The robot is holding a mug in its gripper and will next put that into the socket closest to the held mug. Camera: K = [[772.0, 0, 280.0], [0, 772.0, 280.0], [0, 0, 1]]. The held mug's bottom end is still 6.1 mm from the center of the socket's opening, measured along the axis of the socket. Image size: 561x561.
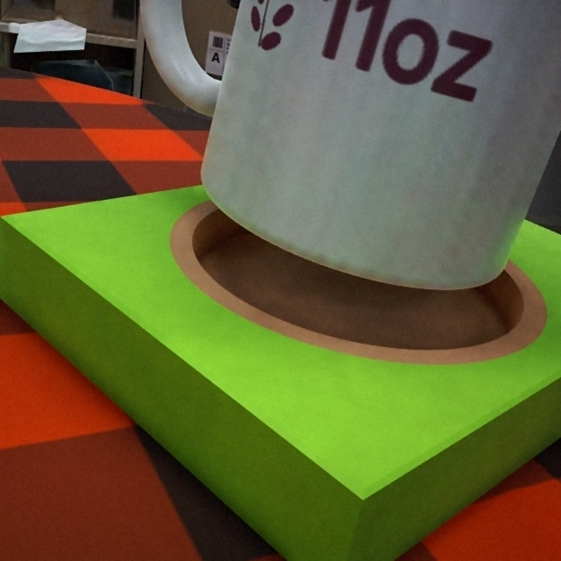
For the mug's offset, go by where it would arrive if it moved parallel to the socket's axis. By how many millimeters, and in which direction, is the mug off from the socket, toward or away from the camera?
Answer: 11.3 mm away from the camera
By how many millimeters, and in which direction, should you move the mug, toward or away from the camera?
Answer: 11.3 mm toward the camera
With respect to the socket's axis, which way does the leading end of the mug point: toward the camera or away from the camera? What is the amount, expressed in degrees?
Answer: toward, 3°
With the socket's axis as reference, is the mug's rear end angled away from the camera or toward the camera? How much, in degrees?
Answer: away, 3°
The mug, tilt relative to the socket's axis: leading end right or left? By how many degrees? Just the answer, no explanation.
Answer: left, 5°
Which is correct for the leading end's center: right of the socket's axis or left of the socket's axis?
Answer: left
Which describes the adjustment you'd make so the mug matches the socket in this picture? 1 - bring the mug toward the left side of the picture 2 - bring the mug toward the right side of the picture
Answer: 2
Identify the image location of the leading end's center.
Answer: (349, 220)
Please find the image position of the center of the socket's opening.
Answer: (357, 260)
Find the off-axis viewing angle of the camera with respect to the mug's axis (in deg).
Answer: 72°
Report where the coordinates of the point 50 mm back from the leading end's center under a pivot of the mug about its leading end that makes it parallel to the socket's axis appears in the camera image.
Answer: (391, 27)
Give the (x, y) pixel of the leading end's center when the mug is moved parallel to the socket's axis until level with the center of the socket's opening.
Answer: (345, 240)
